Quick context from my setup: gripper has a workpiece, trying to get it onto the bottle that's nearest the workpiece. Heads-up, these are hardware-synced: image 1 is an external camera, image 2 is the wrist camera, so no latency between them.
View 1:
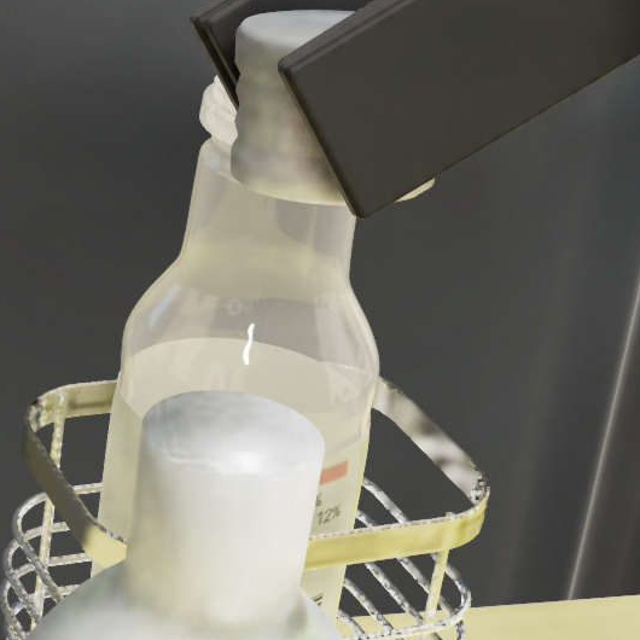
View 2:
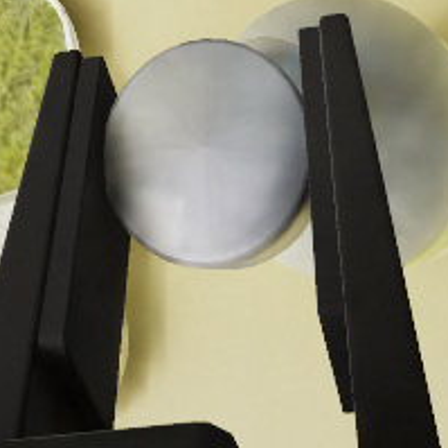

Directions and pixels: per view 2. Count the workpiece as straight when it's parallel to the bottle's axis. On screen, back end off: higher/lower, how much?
Higher, 5.0°
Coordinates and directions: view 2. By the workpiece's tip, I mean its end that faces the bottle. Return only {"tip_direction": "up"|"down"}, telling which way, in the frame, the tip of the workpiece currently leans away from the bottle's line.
{"tip_direction": "down"}
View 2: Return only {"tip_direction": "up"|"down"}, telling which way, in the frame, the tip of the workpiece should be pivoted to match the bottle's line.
{"tip_direction": "up"}
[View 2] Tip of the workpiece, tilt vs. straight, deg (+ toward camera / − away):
-9.0°
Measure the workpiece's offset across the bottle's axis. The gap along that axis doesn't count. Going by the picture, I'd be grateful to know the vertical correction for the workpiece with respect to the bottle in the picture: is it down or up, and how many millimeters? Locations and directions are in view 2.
Up, 9 mm
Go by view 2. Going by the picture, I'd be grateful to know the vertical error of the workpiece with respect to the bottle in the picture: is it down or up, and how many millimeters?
Down, 9 mm
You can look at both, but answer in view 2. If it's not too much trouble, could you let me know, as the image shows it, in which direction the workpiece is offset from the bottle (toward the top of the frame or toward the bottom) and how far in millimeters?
Toward the bottom of the frame, 9 mm
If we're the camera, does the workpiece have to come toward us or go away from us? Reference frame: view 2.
away from us
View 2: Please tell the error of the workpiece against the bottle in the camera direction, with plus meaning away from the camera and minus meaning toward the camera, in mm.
-8 mm
